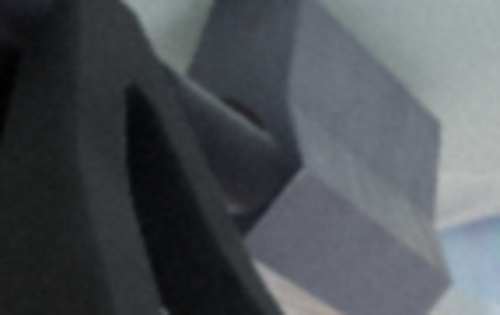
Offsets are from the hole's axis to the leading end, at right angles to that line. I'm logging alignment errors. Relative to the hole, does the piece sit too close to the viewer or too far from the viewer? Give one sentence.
It sits too close to the viewer.
